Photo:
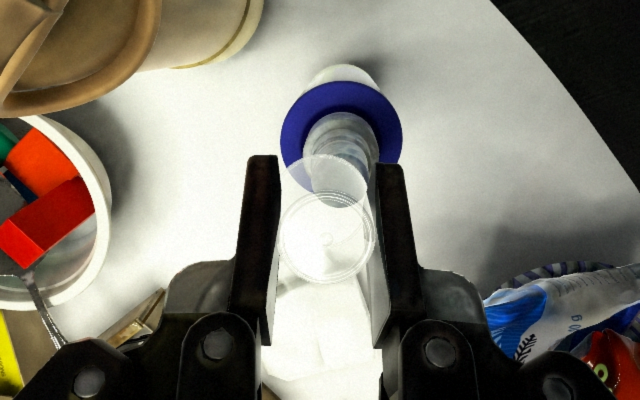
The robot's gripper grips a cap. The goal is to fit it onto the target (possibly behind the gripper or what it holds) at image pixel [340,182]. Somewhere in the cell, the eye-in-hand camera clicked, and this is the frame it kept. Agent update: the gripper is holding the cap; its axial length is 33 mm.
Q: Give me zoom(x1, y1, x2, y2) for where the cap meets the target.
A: zoom(210, 90, 430, 310)
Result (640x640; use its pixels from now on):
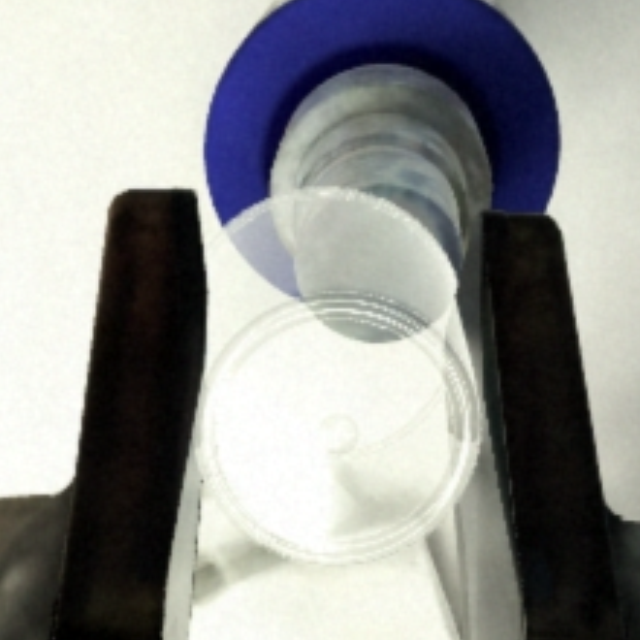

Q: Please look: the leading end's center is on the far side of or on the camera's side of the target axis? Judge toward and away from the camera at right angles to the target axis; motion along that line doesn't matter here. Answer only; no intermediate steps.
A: far side

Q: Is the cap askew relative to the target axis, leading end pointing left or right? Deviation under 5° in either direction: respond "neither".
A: neither

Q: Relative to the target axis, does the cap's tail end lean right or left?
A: right

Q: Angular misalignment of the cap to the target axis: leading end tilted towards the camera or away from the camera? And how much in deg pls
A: 7.1° away

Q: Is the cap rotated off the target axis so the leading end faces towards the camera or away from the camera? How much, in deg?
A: 7.1° away

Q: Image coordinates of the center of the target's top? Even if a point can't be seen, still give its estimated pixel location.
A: (379, 268)

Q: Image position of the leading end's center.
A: (323, 327)

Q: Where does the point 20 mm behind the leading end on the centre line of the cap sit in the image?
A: (331, 384)

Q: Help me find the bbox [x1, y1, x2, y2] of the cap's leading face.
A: [182, 186, 464, 460]

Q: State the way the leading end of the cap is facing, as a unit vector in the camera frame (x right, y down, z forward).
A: [-0.03, -0.23, 0.97]

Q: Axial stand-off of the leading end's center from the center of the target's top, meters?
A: 0.010 m

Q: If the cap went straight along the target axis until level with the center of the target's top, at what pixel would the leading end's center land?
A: (327, 293)

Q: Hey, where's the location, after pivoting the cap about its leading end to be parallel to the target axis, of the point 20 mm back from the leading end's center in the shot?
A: (313, 412)

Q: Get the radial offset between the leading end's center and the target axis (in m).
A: 0.006
